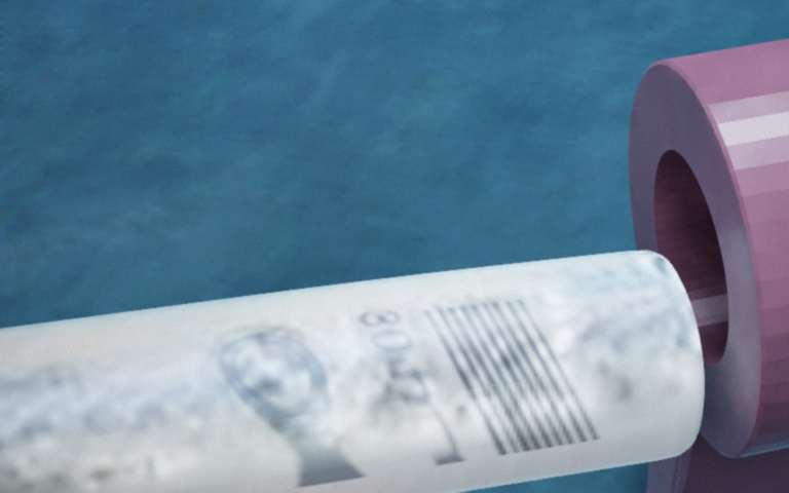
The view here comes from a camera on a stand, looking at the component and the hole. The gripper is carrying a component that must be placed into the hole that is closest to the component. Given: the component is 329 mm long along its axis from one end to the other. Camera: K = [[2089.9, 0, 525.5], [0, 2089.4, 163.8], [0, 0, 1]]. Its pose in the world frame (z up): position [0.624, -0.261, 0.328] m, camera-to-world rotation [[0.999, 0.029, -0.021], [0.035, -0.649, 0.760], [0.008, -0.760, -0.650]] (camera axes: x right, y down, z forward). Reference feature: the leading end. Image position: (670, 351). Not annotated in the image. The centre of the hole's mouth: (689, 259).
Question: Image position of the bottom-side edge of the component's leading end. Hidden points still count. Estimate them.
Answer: (684, 453)

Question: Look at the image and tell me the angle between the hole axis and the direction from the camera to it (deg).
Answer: 74

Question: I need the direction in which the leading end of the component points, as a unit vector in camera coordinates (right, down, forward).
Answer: [0.96, -0.10, 0.28]

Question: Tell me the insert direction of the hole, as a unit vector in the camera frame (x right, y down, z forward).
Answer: [0.96, -0.17, 0.21]

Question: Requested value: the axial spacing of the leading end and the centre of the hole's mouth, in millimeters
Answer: 6.8

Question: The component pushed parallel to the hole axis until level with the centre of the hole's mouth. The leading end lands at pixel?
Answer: (708, 344)

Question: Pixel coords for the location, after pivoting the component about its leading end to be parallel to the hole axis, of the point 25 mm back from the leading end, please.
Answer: (528, 379)

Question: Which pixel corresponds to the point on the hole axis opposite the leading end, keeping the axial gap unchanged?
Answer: (651, 266)

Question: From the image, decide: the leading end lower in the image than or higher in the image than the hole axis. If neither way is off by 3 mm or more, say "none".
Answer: lower

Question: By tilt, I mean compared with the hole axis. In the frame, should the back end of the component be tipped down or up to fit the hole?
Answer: down

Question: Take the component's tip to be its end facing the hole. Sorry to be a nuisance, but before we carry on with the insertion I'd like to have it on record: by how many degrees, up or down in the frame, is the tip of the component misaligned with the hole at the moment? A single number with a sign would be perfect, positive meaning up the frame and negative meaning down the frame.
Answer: -3°

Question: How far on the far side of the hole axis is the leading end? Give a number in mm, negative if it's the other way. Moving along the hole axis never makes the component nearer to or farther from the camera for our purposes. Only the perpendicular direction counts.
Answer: -0.8

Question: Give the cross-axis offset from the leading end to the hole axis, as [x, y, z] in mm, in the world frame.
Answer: [-3.4, 10.7, 9.6]

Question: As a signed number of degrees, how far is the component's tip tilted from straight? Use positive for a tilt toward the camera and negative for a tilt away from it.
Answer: -4°

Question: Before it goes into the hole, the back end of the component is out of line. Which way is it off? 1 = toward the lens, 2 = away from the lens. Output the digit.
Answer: 1

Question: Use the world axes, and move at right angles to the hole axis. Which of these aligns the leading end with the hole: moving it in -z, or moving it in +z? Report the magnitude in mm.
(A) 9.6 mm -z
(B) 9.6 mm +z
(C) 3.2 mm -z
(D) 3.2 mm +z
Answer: B

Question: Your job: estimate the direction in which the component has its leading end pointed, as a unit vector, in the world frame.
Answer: [0.95, 0.31, -0.09]
